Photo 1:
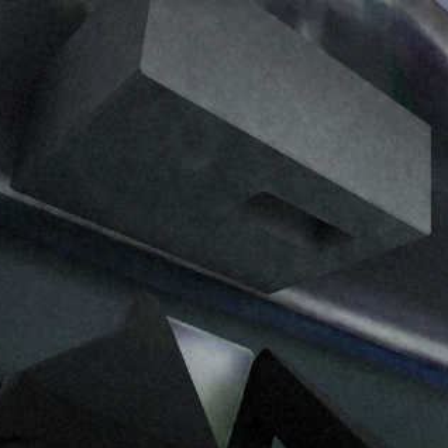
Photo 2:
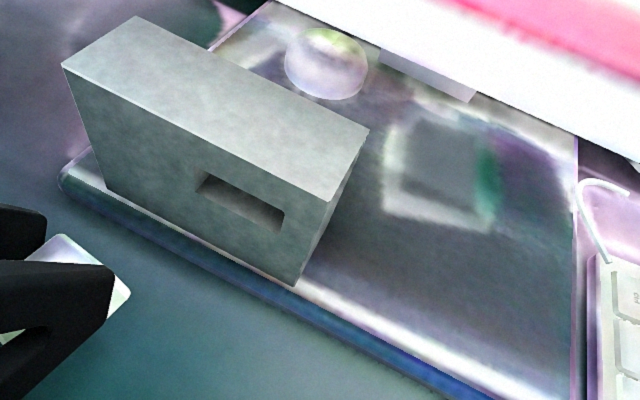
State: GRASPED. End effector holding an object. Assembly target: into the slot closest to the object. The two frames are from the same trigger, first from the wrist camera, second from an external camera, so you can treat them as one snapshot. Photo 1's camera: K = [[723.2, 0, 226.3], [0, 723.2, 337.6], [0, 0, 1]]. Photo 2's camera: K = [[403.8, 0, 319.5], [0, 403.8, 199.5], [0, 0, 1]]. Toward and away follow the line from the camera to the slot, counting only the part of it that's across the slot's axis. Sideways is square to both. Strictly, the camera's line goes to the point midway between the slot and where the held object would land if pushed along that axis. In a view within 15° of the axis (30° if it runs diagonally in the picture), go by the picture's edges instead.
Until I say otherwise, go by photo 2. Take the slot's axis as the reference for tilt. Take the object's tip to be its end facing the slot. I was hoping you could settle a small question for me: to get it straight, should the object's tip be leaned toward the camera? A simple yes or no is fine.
No

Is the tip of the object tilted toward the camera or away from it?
toward

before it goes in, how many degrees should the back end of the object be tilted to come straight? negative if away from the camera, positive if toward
+9°

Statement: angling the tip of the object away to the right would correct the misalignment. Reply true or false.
false

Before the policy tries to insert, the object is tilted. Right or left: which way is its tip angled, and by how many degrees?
Right, 8 degrees

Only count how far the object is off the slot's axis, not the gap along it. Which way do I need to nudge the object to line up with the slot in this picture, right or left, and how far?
Right, 18.0 mm

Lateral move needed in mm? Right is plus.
18.0 mm

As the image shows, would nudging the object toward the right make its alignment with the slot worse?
No
